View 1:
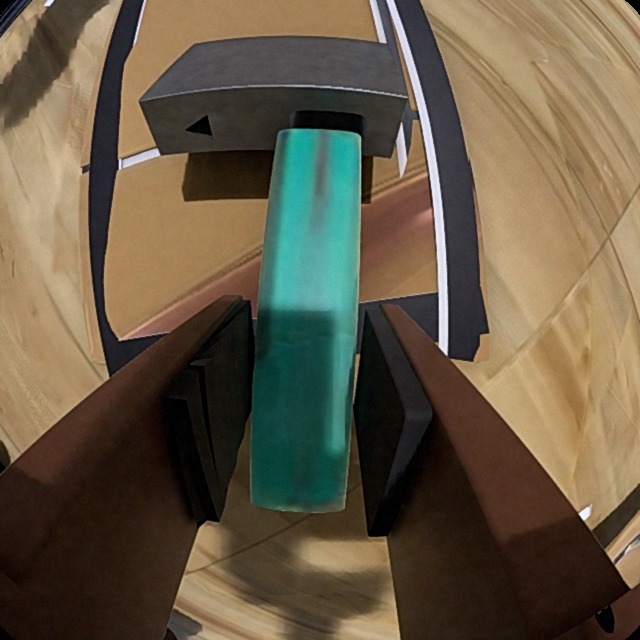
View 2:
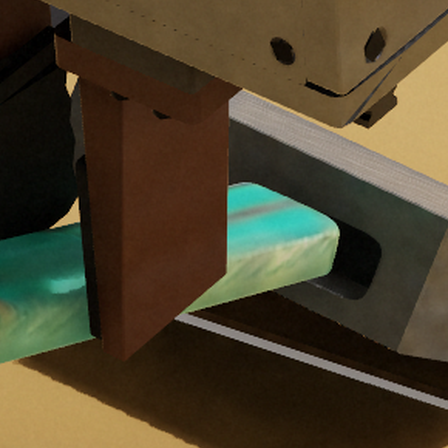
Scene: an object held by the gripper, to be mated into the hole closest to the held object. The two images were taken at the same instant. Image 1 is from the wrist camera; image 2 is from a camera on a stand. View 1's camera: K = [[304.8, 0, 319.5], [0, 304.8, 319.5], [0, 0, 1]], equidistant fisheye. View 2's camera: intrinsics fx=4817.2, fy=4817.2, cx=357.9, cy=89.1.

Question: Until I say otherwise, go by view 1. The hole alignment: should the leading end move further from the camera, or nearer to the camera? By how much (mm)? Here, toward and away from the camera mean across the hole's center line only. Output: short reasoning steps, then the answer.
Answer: View 1: leading end at [319, 137], hole at [328, 127]
View 2: leading end at [288, 227], hole at [320, 249]
Let g be the gap along the axis, d the offset away from view 1's camera, and s the offset to the right in view 1
s ≈ -2.3 mm
In view 1 it looks 3.1 mm out along the axis: 0.55 g + 0.84 d + 0.02 s = 3.1
In view 2 it looks -2.7 mm across the axis (down is positive): 0.98 d + 0.22 s = -2.7
Solving: g = 9.1 mm, d = -2.2 mm
Answer: Further, 2.2 mm

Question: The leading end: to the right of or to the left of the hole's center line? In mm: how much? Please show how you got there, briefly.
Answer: Leading end at [319, 137], hole at [328, 127]
Gap along the axis ≈ 9.2 mm
Pushed straight in, it lands at [321, 120]
Its miss has a component of 7.7 px to the left
Scale that way ≈ 3.33 px/mm
Offset = 7.7 / 3.33 = 2.3 mm
Answer: Left, 2.3 mm

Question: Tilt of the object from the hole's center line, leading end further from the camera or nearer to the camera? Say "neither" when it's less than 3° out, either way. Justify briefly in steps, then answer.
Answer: If it were straight, the object would be seen about 35° from end-on
It's seen about 50° from end-on
Its back end leans 50 - 35 = 15° further from the camera, so its leading end points nearer to the camera
Answer: Nearer

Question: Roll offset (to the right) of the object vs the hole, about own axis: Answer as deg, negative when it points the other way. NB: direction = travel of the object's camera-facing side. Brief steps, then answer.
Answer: Across its leading end, its midline runs from [281, 136] to [358, 140]
Matched to the hole, that would run from [281, 136] to [358, 140]
So it's rolled about 0°
Answer: 0
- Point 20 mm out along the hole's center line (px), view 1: [325, 167]
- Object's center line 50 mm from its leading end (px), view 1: [307, 315]
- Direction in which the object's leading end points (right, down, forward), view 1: [0.06, -0.99, 0.09]
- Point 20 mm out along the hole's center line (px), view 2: [263, 238]
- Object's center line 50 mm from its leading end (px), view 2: [115, 271]
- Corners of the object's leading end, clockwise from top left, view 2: [246, 175], [346, 221], [331, 279], [232, 232]
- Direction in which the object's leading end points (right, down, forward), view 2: [0.55, -0.12, 0.82]
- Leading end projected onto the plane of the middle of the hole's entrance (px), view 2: [314, 232]

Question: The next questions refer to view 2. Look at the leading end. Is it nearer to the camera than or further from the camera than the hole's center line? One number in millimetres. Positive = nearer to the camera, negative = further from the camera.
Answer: -1.8

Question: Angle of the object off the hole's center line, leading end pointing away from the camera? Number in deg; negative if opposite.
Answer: -3

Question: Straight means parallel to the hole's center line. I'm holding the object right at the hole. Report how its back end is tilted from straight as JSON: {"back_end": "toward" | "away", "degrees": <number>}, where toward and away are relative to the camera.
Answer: {"back_end": "away", "degrees": 3}
